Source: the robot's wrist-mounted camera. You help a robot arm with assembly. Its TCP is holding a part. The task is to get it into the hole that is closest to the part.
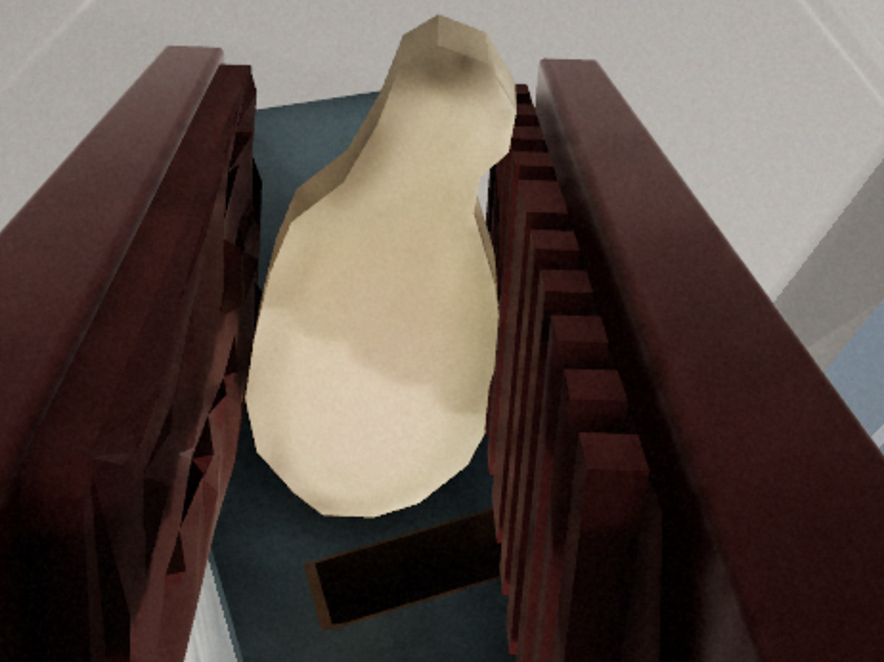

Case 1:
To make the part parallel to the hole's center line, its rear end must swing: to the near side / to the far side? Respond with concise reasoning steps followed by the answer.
If it were straight, the part would be seen about 31° from end-on
It's seen about 43° from end-on
Its rear end leans 43 - 31 = 12° to the far side, so its leading end points to the near side
Answer: near side

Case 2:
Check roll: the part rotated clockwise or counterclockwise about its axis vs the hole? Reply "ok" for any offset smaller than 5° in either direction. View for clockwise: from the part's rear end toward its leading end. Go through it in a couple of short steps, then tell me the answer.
Across its leading end, its midline runs from (298, 499) to (410, 505)
Matched to the hole, that would run from (301, 512) to (406, 491)
So it's rolled about 18° clockwise
Answer: clockwise

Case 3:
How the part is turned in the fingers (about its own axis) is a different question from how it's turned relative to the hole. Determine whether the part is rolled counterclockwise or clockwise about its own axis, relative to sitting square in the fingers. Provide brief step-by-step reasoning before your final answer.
Across its leading end, its midline runs from (298, 499) to (410, 505)
Square in the fingers, that would run from (298, 495) to (411, 509)
So it's rolled about 5° counterclockwise
Answer: counterclockwise

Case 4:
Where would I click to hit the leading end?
(355, 502)

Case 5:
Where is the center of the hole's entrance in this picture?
(441, 558)

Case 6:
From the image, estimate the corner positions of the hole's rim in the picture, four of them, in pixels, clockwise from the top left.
(311, 563), (538, 497), (567, 555), (333, 627)

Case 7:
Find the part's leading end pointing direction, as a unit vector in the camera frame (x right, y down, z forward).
[-0.15, 0.84, 0.52]

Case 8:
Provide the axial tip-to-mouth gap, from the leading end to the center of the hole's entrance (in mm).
6.3 mm

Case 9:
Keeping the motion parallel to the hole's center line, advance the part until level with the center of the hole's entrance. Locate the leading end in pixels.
(346, 547)
